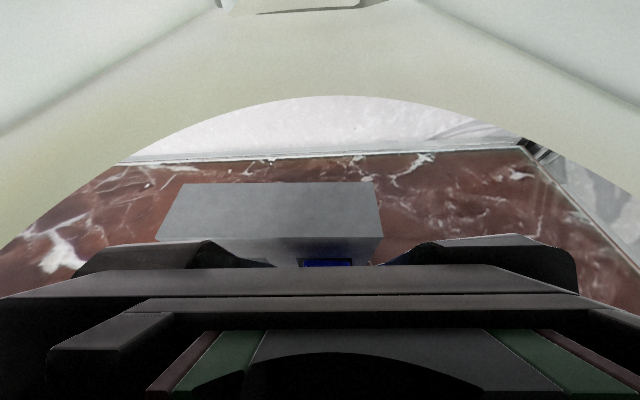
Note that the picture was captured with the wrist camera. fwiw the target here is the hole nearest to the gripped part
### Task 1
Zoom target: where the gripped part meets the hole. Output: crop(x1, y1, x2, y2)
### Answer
crop(280, 200, 410, 330)
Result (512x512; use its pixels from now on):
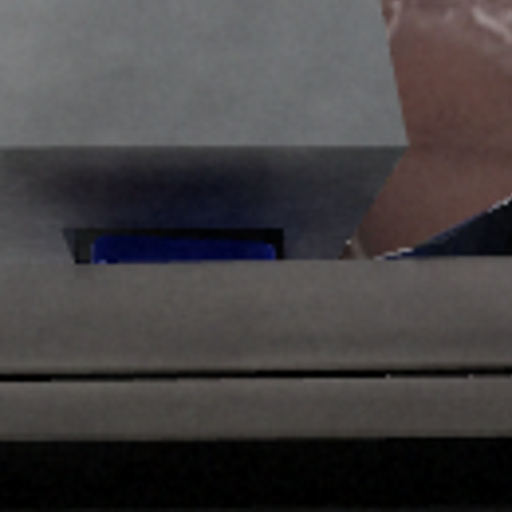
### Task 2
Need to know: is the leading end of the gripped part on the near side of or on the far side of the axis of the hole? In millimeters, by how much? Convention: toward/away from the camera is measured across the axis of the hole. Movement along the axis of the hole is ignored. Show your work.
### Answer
Leading end at [182, 247], hole at [180, 246]
Gap along the axis ≈ 0.6 mm
Pushed straight in, it lands at [182, 243]
Its miss has a component of 3.2 px to the near side
Scale that way ≈ 2.0 px/mm
Offset = 3.2 / 2.0 = 1.6 mm
Final answer: Near side, 1.6 mm
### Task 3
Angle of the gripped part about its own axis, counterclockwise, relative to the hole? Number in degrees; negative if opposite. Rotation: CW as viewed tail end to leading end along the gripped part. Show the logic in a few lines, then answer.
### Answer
Across its leading end, its midline runs from [92, 243] to [269, 251]
Matched to the hole, that would run from [92, 247] to [272, 247]
So it's rolled about 9° clockwise
Final answer: -9
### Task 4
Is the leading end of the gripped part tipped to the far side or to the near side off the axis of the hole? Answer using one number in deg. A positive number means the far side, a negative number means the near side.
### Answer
0
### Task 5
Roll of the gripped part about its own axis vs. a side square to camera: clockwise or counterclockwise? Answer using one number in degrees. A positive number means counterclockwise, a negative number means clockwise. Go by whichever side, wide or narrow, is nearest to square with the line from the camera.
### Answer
-10
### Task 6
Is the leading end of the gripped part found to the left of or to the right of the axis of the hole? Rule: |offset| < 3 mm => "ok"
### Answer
ok
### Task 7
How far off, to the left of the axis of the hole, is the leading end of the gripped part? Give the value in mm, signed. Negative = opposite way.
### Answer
-0.3
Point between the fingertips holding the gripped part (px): [190, 362]
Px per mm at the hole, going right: 6.7
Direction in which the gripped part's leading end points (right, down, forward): [0.00, -0.82, 0.57]
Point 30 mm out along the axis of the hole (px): [182, 486]
